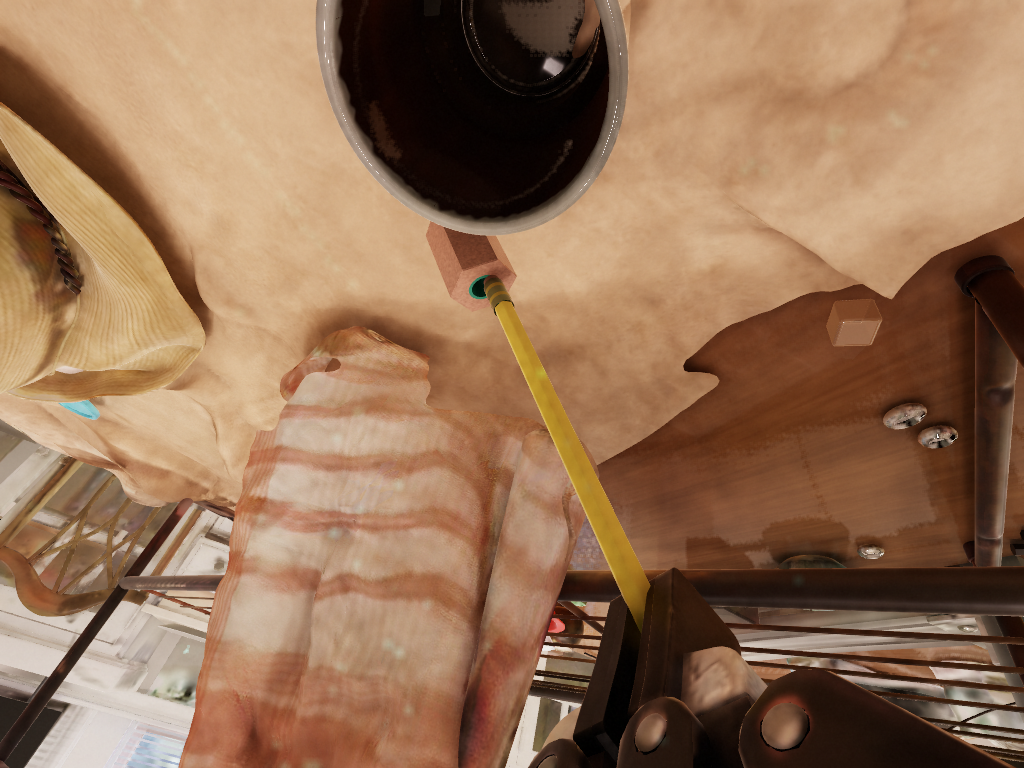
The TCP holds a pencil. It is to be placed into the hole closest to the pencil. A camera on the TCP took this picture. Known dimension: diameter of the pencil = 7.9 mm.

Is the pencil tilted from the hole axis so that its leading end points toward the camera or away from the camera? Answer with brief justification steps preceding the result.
Leading end at [490, 280]
50 mm back along its center line: [533, 371]
If it were straight, that would be at [540, 384]
The difference has a component of 12.1 px toward the camera
At about 1.49 px/mm, that's 12.1 / 1.49 = 8.1 mm
Its back end leans asin(8.1 / 50) = 9° that way, so its leading end points away from the camera
Answer: away
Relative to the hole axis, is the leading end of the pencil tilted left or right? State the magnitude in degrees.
0 deg
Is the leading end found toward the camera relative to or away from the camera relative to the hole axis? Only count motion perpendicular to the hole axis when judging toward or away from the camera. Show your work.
Leading end at [490, 280], hole at [484, 287]
Gap along the axis ≈ 1.2 mm
Pushed straight in, it lands at [489, 278]
Its miss has a component of 5.9 px toward the camera
Scale that way ≈ 1.76 px/mm
Offset = 5.9 / 1.76 = 3.4 mm
Answer: toward
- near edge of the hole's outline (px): [480, 279]
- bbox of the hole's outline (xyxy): [471, 277, 496, 297]
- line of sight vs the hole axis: 48 deg
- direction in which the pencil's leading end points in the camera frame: [-0.30, -0.72, 0.63]
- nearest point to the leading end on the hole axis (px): [485, 289]
